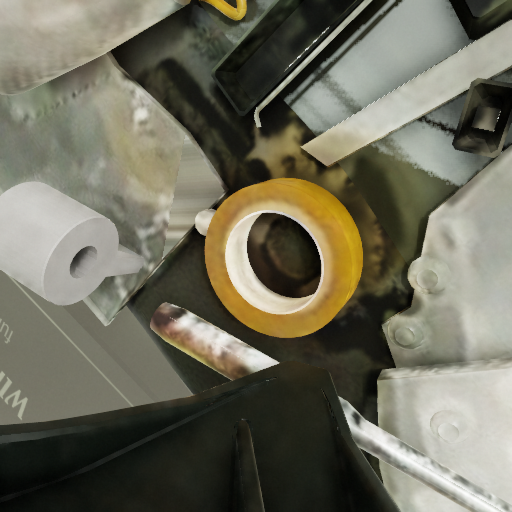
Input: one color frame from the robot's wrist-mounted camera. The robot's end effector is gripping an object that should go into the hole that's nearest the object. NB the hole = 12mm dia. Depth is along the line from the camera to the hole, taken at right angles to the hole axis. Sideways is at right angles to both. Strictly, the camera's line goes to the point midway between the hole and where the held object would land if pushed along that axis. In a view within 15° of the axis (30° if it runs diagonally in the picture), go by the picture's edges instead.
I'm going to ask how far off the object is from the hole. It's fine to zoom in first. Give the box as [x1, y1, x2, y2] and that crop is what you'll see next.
[0, 110, 310, 420]
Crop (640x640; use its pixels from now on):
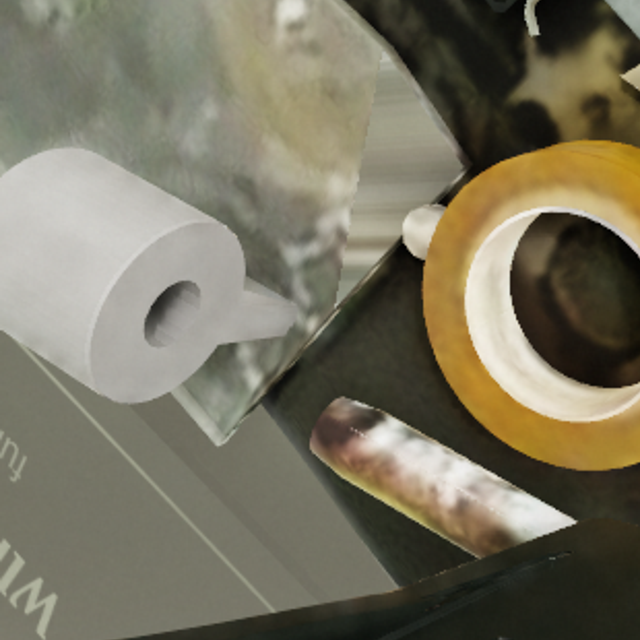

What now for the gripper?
Move the object 2.0 mm up in the image and 4.0 mm away from the camera. Then guide it straight in.
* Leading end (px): x=330, y=425
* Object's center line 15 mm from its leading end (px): x=415, y=474
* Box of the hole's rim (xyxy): [143, 280, 201, 347]
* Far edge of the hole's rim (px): x=191, y=325
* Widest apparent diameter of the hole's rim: 76 px
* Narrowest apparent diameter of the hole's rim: 44 px
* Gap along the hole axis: 34.9 mm
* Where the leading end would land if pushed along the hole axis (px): x=152, y=316
